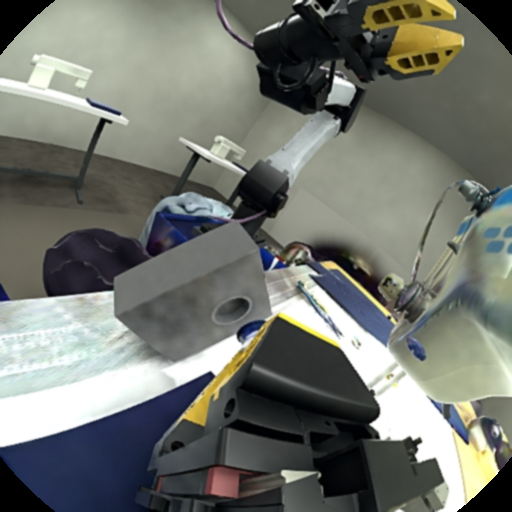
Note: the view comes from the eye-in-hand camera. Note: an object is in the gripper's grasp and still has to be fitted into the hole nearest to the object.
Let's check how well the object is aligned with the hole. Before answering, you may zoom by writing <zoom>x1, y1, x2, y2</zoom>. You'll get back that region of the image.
<zoom>200, 260, 300, 360</zoom>
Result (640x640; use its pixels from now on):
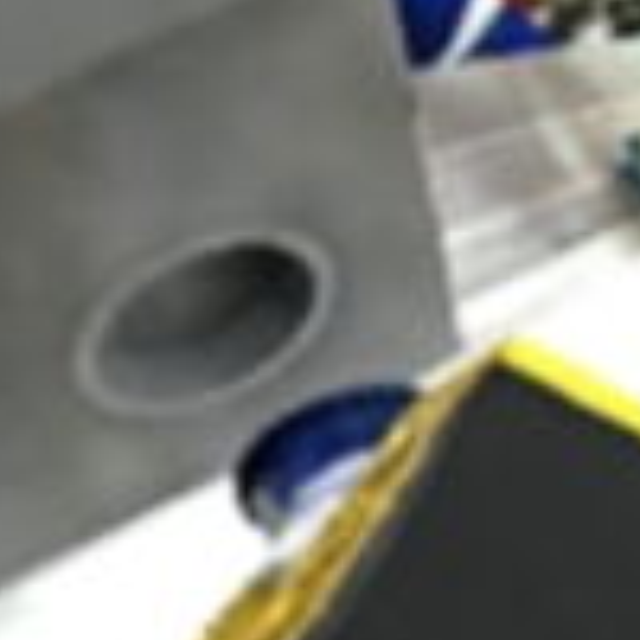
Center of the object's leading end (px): (348, 460)
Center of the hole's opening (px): (207, 327)
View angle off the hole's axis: 57 degrees
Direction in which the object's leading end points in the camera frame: [-0.31, -0.56, 0.77]
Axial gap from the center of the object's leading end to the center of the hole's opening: 19 mm
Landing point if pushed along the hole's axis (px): (262, 307)
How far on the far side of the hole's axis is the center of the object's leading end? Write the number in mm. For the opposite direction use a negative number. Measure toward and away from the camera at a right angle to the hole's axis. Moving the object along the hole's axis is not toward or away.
+1
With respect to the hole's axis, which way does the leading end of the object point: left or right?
Right
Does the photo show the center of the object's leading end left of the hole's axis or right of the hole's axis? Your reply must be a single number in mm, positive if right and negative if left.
+6
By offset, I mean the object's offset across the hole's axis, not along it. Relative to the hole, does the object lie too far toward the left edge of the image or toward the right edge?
It lies too far toward the right edge.
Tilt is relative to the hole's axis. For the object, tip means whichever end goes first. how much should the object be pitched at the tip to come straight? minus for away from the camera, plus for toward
+7°
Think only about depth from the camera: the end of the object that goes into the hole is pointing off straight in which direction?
Away from the camera
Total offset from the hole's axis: 6 mm
